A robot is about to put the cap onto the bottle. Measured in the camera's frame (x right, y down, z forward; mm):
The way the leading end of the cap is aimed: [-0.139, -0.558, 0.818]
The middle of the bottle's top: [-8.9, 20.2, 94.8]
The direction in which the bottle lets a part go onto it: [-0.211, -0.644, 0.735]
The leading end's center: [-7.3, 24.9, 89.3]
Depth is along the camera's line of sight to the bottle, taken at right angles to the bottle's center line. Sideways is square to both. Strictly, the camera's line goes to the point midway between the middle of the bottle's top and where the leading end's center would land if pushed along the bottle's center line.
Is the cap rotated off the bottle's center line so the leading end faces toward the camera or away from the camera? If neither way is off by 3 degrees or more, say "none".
away
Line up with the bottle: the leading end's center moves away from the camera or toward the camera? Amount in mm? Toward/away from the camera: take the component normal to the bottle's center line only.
away, 0.1 mm
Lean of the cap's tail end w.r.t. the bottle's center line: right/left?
left
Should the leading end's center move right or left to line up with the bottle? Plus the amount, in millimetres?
0.0 mm
